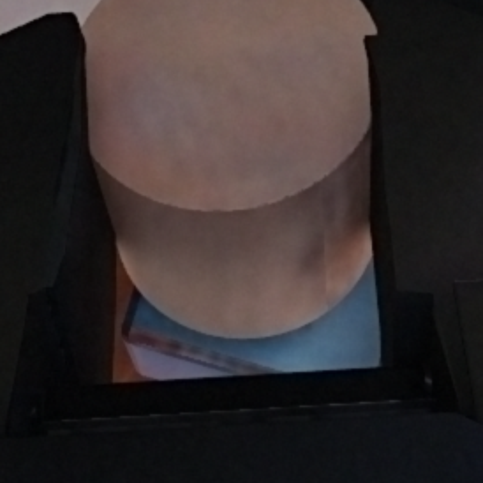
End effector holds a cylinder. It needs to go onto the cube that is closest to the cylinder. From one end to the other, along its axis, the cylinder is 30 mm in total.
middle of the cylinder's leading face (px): (247, 213)
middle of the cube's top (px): (281, 247)
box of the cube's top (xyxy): [115, 94, 438, 414]
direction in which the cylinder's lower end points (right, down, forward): [0.06, 0.56, 0.83]

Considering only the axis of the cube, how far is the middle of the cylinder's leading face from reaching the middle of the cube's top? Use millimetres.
Can't tell exactly from nearly end-on: probably 0 to 15 mm. A look from the side would settle it.
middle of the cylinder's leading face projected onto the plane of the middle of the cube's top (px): (245, 227)

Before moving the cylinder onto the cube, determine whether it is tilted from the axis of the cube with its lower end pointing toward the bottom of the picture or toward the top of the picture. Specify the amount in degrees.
down, 12°

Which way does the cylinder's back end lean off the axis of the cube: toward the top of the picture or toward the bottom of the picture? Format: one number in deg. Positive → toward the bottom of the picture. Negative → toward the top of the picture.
-12

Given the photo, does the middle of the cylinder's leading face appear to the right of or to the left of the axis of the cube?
left

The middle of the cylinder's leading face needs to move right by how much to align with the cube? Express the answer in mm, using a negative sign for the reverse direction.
4.1

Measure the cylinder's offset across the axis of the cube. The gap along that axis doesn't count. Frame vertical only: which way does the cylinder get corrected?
Toward the bottom

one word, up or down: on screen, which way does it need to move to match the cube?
down

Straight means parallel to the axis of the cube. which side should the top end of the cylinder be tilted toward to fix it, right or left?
right

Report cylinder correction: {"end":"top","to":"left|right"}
{"end":"top","to":"right"}
